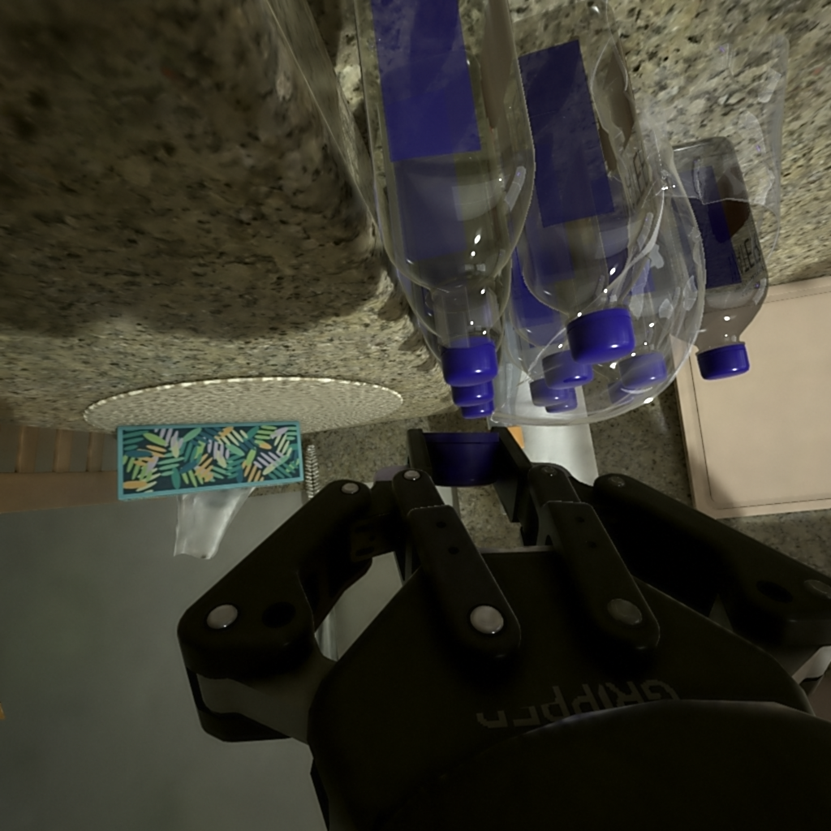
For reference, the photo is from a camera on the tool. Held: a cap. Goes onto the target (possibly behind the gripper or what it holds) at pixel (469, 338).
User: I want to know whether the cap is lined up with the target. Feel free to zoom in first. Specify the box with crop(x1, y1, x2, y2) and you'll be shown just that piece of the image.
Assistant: crop(290, 310, 550, 570)
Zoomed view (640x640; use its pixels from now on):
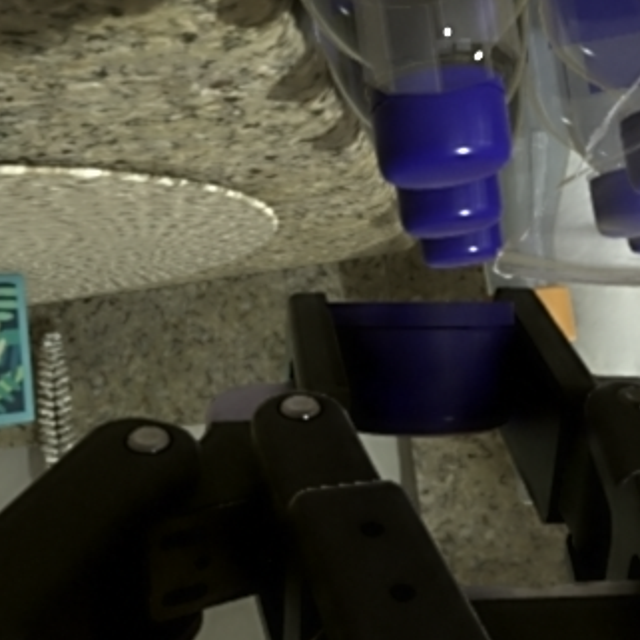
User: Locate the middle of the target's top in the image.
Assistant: [442, 69]
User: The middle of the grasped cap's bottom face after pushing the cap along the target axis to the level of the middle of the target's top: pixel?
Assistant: [387, 82]
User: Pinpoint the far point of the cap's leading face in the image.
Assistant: [420, 302]
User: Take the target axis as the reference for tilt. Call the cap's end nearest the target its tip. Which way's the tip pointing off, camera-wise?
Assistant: Toward the camera.
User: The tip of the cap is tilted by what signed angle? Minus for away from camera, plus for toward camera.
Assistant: +5°
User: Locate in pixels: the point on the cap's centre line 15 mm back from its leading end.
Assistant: [417, 396]
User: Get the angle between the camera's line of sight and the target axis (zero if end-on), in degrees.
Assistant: 72
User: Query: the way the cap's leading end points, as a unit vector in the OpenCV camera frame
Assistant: [0.00, -1.00, 0.04]
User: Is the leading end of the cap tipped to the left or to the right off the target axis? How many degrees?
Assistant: 7° right
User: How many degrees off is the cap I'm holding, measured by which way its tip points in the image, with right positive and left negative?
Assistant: 7°
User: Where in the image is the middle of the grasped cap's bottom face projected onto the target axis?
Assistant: [474, 293]
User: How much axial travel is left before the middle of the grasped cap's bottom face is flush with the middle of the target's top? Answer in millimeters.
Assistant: 36.9 mm
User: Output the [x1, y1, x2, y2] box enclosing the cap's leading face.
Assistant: [322, 301, 514, 302]
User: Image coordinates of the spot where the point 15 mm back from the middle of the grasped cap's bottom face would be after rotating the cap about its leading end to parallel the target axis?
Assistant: [429, 395]
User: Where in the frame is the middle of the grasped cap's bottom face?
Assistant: [417, 301]
